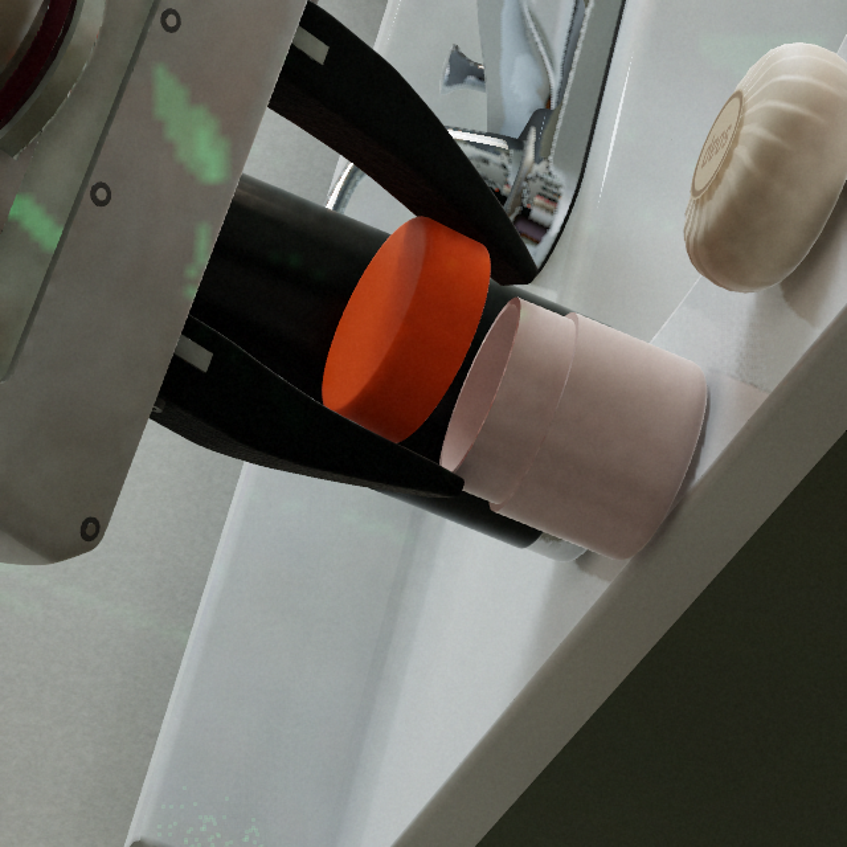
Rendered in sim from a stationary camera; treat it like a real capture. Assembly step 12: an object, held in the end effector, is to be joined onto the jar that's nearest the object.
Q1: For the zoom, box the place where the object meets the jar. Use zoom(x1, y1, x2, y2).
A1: zoom(270, 160, 630, 520)
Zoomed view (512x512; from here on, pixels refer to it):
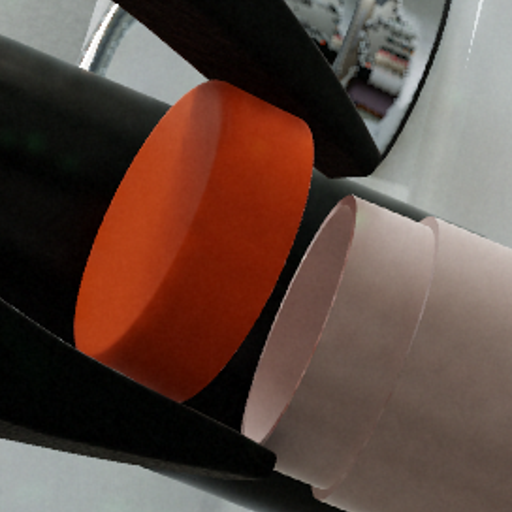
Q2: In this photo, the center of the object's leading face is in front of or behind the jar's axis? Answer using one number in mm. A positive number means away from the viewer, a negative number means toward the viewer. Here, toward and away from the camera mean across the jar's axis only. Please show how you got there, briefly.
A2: Leading end at (234, 260), jar at (297, 326)
Gap along the axis ≈ 16.1 mm
Pushed straight on, it lands at (317, 295)
Its miss has a component of 6.9 px toward the viewer
Scale that way ≈ 0.98 px/mm
Offset = 6.9 / 0.98 = 7.0 mm
Answer: -7.0
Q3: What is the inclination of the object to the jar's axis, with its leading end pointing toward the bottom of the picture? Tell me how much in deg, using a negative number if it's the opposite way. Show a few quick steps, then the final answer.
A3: Leading end at (234, 260)
10 mm back along its center line: (184, 237)
If it were straight, that would be at (181, 239)
The difference has a component of 2.9 px toward the top of the picture
At about 5.72 px/mm, that's 2.9 / 5.72 = 0.5 mm
Its rear end leans asin(0.5 / 10) = 3° that way, so its leading end points toward the bottom of the picture
Answer: +3
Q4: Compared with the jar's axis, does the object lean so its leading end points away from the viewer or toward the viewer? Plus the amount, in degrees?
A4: 8 degrees away
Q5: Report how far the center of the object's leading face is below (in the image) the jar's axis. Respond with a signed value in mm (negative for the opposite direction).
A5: -6.4
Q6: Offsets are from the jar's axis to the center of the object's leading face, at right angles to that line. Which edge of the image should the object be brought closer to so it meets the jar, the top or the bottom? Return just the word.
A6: bottom
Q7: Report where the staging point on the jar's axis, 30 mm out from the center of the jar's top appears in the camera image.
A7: (142, 262)
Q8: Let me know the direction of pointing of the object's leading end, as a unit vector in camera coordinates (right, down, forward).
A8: [0.86, 0.40, 0.30]
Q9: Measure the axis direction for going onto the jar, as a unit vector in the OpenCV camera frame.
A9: [0.91, 0.37, 0.16]
